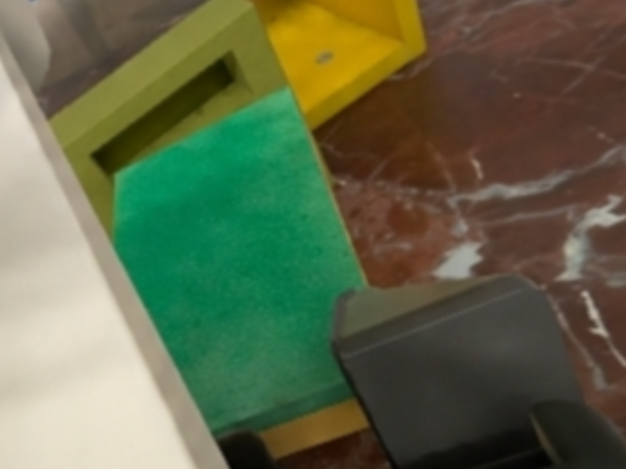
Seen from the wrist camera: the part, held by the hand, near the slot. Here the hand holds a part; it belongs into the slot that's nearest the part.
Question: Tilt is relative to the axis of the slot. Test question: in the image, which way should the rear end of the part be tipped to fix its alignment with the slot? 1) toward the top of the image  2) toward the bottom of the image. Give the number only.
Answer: 1
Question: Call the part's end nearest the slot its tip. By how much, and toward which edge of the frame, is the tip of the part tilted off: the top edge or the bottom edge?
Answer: 9.1° toward the top edge
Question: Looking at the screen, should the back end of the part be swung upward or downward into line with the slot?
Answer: upward
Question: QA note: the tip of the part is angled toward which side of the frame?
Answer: Right
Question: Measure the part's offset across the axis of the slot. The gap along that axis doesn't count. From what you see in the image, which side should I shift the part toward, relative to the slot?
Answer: The left
